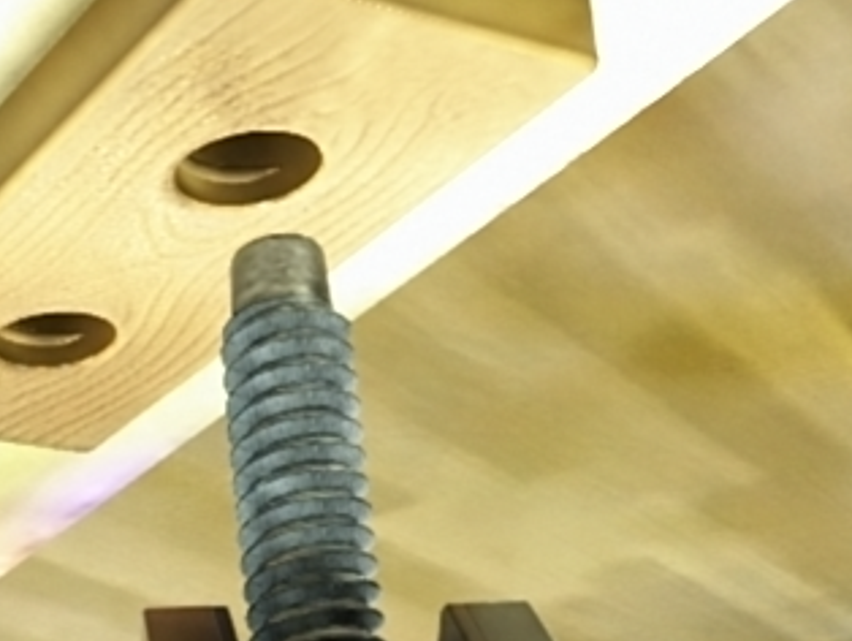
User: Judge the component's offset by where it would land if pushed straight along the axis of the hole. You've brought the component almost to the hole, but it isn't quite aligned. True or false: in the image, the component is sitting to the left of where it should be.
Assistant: False

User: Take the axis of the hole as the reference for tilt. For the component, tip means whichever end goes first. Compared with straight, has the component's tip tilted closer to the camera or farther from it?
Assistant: Farther from the camera.

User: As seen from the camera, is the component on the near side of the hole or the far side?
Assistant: near

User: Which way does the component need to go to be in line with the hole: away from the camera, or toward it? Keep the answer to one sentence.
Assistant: It needs to go away from the camera.

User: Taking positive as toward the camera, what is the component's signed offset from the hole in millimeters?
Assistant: +5.5 mm
